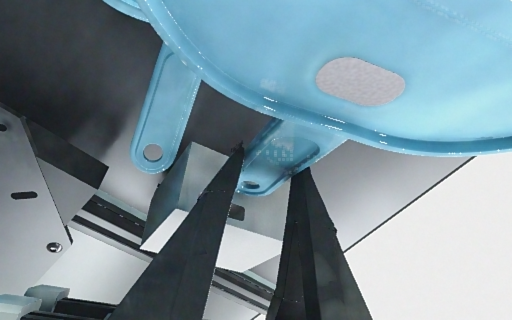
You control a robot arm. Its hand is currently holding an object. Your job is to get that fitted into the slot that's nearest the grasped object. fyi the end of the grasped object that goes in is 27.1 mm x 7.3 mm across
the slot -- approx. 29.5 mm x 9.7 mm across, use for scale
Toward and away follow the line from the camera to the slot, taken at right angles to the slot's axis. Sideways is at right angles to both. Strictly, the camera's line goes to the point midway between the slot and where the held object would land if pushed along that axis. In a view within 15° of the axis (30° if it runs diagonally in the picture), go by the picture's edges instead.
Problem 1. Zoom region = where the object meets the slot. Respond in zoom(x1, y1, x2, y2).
zoom(170, 30, 400, 260)
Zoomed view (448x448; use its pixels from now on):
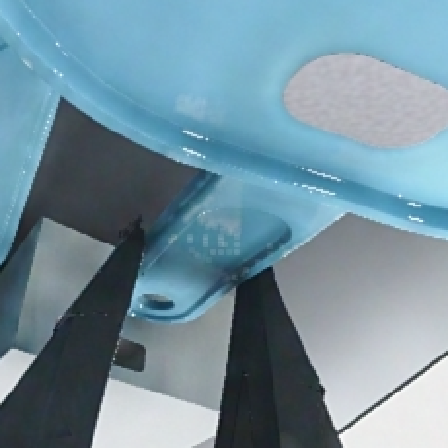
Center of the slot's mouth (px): [101, 345]
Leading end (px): [141, 310]
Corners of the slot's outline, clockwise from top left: [56, 314], [146, 345], [144, 375], [50, 345]
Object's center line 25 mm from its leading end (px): [170, 284]
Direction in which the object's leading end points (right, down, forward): [-0.35, 0.37, 0.86]
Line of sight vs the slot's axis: 37 deg
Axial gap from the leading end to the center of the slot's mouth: 2.2 mm
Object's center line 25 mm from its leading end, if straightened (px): [188, 270]
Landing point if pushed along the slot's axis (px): [137, 313]

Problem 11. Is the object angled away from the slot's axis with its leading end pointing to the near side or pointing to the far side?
Far side

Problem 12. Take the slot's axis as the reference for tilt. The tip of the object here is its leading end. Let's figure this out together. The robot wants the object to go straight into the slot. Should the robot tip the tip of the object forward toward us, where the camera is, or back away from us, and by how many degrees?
Forward toward us, 18 degrees.

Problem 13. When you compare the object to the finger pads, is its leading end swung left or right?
Left

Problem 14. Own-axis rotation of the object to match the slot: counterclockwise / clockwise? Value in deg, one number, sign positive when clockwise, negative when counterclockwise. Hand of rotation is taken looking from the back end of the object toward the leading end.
-1

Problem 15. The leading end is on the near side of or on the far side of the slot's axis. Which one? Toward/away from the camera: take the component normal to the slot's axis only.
Far side

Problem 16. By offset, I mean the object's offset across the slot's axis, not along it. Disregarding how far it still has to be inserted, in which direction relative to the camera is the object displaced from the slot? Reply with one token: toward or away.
away
